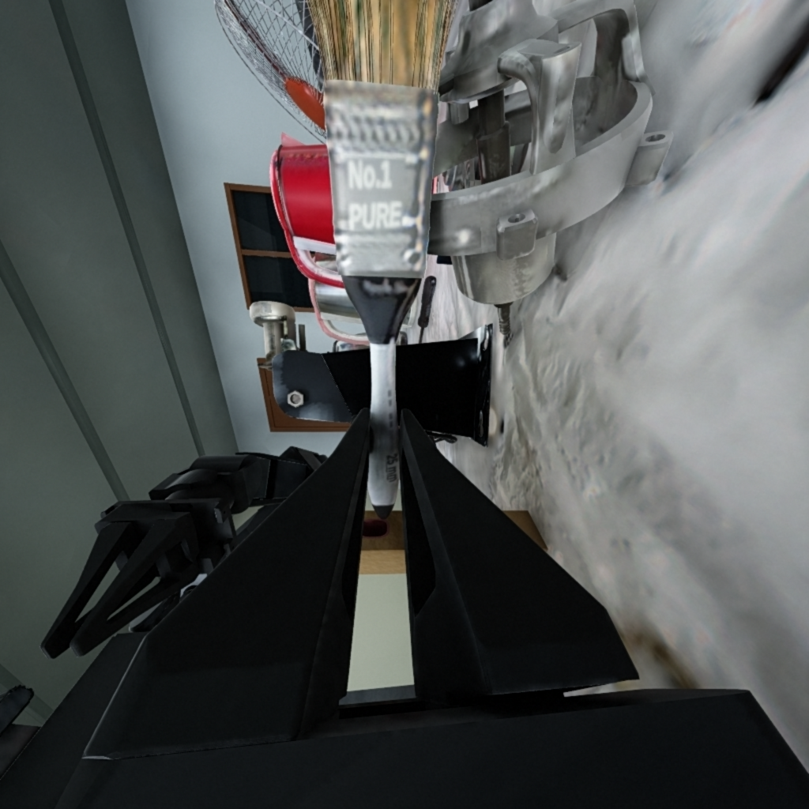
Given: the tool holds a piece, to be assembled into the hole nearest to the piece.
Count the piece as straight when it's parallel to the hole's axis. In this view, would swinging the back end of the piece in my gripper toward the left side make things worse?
Yes
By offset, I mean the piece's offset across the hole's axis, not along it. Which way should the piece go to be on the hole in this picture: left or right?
left
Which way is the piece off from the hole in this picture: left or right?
right
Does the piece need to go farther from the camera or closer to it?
Closer to the camera, by 3.7 mm.
